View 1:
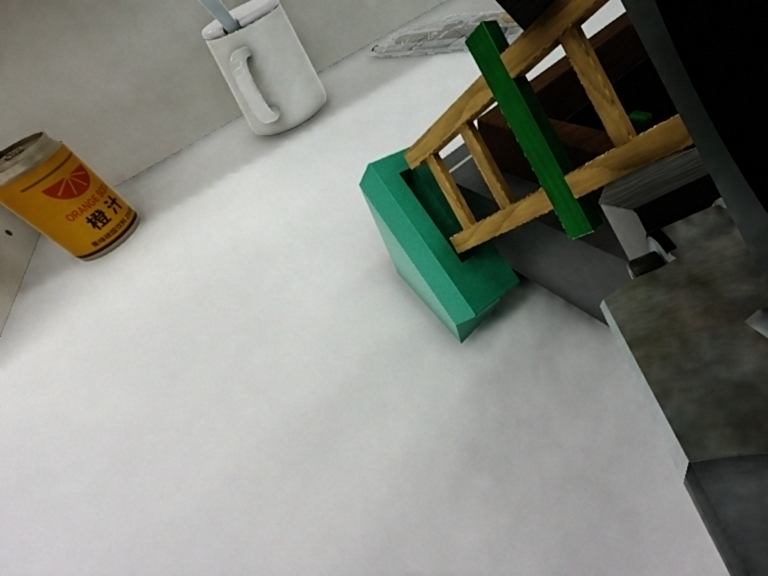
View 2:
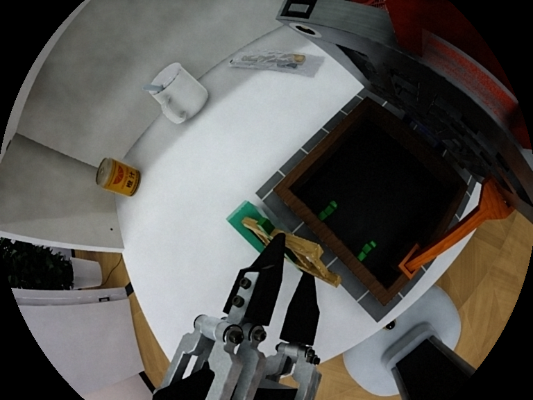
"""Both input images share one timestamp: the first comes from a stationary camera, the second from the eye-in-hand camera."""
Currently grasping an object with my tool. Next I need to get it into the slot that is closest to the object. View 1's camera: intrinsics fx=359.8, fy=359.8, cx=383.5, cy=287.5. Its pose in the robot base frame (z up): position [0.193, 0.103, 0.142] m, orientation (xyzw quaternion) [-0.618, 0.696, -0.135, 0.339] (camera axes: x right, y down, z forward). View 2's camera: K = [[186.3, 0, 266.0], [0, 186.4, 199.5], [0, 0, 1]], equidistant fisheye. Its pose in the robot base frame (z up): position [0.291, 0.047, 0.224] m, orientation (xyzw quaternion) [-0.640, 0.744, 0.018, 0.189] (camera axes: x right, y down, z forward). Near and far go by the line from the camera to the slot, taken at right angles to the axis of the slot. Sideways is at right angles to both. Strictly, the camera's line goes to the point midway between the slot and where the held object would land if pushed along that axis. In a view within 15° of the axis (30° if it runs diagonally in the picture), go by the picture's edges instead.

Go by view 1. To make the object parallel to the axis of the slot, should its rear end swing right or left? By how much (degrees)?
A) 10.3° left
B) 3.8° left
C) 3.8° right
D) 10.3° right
A
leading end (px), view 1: (436, 202)
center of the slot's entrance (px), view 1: (437, 213)
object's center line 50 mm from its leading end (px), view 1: (549, 121)
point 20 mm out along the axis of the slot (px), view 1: (462, 185)
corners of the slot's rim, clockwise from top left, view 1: (398, 173), (413, 166), (475, 254), (462, 262)
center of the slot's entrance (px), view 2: (258, 233)
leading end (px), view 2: (256, 233)
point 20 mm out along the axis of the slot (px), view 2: (265, 238)
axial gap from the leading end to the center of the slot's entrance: 5.1 mm
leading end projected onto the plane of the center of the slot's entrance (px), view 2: (255, 232)
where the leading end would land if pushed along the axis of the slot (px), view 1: (430, 208)
